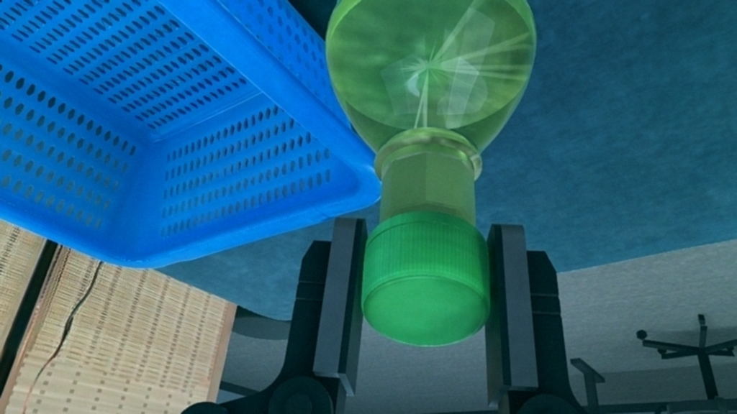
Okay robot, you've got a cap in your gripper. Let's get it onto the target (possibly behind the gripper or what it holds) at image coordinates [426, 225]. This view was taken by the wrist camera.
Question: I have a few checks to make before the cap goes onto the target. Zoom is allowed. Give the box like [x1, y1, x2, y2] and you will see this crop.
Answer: [330, 150, 550, 370]
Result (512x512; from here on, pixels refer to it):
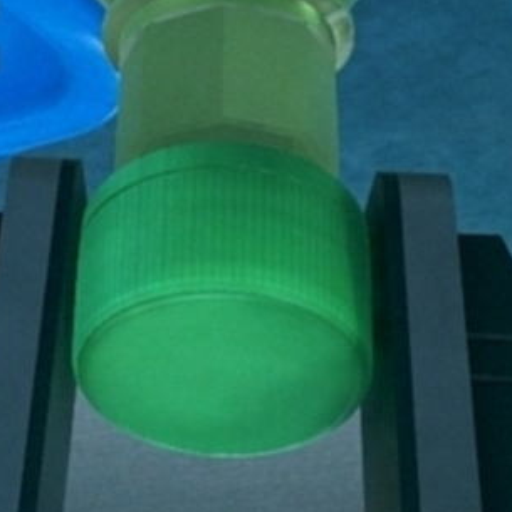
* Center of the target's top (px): (224, 175)
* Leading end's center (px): (222, 240)
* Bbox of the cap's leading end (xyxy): [81, 139, 368, 325]
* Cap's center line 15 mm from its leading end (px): (220, 355)
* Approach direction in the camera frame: [0.06, -0.86, 0.50]
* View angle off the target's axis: 62 degrees
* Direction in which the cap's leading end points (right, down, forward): [0.09, -0.70, 0.71]
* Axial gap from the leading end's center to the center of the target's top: 9.5 mm
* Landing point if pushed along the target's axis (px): (223, 162)
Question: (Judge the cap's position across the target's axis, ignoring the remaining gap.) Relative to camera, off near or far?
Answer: Near
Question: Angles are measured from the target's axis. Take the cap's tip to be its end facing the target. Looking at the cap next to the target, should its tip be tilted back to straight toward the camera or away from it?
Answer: Its tip should be tilted back toward the camera.
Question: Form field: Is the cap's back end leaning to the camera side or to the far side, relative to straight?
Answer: The back end leans 15° to the camera side.
